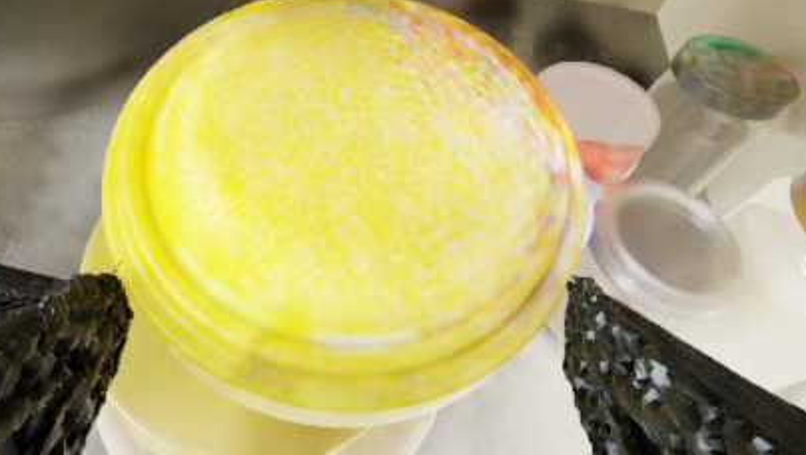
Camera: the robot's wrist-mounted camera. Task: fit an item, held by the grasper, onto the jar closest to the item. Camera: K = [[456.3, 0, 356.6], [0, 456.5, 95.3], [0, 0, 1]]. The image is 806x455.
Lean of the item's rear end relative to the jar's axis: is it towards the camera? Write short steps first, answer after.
If it were straight, the item would be seen about 34° from end-on
It's seen about 31° from end-on
Its rear end leans 34 - 31 = 3° towards the camera, so its lower end points away from the camera
Final answer: yes
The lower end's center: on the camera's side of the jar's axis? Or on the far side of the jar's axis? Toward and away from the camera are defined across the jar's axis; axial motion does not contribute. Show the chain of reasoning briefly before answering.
Lower end at (347, 170), jar at (265, 237)
Gap along the axis ≈ 22.5 mm
Pushed straight on, it lands at (345, 210)
Its miss has a component of 19.0 px away from the camera
Scale that way ≈ 2.95 px/mm
Offset = 19.0 / 2.95 = 6.4 mm
Final answer: far side
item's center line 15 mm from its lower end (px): (350, 140)
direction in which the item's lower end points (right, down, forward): [-0.07, 0.64, 0.77]
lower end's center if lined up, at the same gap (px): (256, 199)
